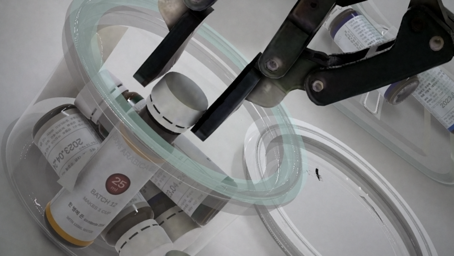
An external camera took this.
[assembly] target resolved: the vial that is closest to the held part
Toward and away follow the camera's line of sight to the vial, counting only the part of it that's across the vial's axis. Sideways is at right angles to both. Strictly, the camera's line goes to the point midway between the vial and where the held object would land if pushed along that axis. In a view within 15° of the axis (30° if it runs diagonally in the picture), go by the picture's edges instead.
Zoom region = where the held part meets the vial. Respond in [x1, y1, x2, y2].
[120, 70, 220, 170]
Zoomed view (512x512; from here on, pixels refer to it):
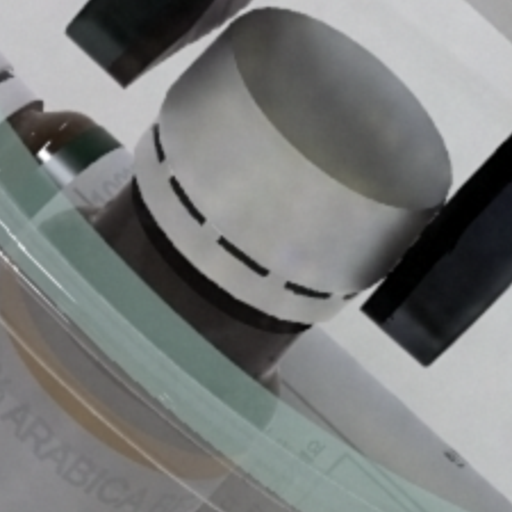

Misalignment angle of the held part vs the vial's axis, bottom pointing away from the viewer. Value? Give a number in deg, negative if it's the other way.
0.3

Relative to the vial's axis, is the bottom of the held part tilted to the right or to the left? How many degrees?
Right, 0.5 degrees

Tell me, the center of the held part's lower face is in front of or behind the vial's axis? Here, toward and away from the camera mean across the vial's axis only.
In front

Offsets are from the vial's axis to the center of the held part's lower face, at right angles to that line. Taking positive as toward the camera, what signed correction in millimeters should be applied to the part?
-2 mm
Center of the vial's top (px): [226, 244]
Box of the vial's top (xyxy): [130, 157, 321, 333]
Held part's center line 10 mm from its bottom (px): [317, 136]
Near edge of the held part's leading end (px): [198, 271]
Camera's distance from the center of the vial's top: 60.8 cm
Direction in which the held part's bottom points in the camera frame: [-0.60, 0.66, 0.45]
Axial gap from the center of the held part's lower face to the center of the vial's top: 3 mm
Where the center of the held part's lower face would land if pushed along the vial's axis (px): [218, 250]
